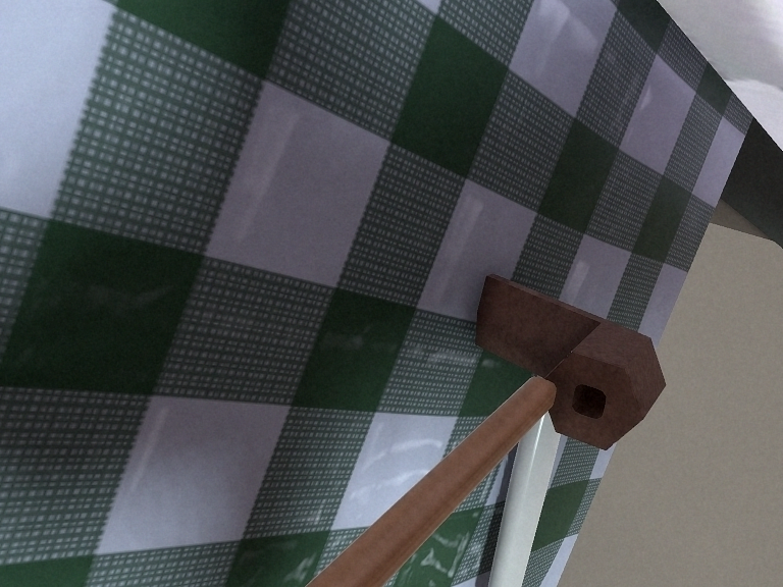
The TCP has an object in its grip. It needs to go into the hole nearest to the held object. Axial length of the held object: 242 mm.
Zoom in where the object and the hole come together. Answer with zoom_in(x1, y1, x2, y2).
zoom_in(480, 320, 640, 480)
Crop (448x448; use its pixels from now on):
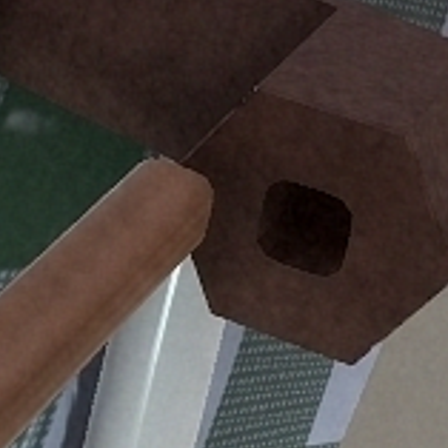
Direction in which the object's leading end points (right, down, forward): [0.52, -0.26, 0.81]
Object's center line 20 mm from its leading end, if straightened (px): (65, 305)
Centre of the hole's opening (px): (303, 228)
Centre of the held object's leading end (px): (175, 196)
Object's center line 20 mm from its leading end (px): (65, 306)

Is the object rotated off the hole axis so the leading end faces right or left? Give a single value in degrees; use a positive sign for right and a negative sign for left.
0

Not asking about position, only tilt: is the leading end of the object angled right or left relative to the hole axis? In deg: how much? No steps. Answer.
0 degrees
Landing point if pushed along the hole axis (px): (202, 170)

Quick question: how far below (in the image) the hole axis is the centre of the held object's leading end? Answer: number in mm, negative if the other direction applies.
-3

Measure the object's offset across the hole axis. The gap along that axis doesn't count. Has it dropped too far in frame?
No
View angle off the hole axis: 29 degrees
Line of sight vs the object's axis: 31 degrees
